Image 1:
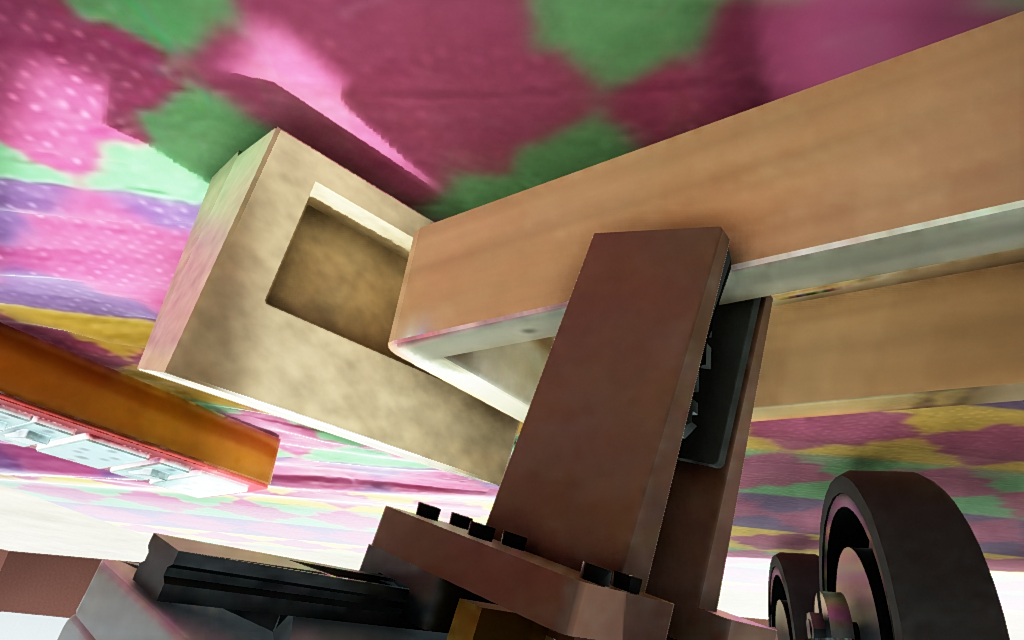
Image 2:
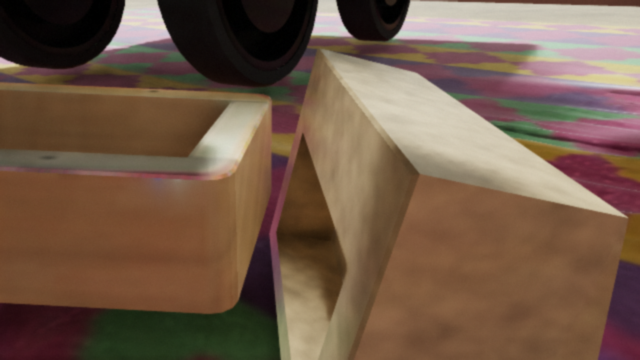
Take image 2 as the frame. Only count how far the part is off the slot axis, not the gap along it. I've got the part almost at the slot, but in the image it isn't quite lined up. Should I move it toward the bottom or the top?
bottom
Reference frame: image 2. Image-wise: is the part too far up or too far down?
Too far up
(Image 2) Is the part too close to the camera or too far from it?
Too far
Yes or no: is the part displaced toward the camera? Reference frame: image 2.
No
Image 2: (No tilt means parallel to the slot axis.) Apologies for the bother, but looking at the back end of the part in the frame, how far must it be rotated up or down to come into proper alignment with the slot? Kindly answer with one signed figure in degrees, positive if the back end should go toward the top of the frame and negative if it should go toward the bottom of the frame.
+7.5°
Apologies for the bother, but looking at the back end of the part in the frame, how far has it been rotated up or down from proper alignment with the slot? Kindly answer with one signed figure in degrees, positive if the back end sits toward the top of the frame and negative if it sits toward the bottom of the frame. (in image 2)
-7.5°
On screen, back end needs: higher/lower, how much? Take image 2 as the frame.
Higher, 7.5°
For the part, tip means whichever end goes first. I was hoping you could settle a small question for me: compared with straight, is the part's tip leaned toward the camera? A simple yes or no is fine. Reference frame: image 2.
Yes
